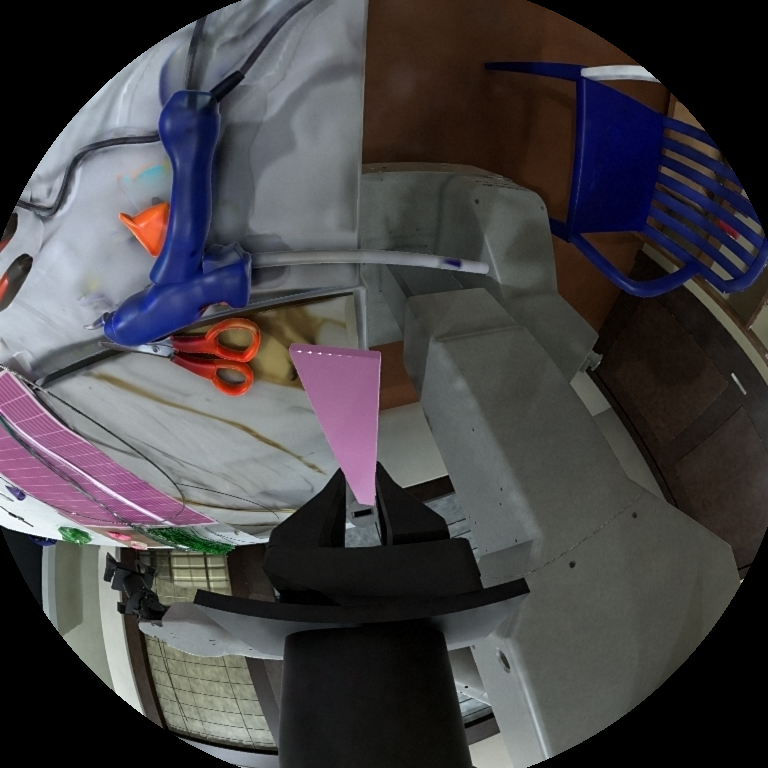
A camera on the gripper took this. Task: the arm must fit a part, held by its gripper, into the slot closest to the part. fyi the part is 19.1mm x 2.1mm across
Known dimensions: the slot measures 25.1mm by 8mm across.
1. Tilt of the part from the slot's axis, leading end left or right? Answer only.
right

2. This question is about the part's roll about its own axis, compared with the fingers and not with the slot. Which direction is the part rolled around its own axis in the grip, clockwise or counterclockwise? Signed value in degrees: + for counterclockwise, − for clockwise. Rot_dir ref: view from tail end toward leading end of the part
-12

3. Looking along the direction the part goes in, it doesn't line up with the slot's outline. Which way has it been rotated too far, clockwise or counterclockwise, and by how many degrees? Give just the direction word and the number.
clockwise 21

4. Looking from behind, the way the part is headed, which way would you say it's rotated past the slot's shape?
Clockwise.

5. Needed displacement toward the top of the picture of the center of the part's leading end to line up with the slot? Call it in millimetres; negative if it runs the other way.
-12.9

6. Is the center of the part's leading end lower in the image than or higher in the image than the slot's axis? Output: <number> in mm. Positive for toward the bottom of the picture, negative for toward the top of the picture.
-12.9

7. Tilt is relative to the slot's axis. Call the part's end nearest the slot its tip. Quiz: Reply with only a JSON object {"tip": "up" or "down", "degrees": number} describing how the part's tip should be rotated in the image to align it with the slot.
{"tip": "up", "degrees": 5}

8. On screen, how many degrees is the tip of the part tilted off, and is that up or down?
5°, down
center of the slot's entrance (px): [362, 513]
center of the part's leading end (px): [366, 503]
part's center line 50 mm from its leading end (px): [365, 499]
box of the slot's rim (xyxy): [352, 508, 372, 518]
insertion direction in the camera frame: [-0.07, 0.42, 0.90]
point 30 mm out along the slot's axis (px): [362, 513]

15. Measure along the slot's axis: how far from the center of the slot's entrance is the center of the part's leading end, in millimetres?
Can't tell exactly from nearly end-on: roughly 4 to 44 mm. A side view would settle it.
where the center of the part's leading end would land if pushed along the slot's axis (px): [366, 504]
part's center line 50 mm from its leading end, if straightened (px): [366, 503]
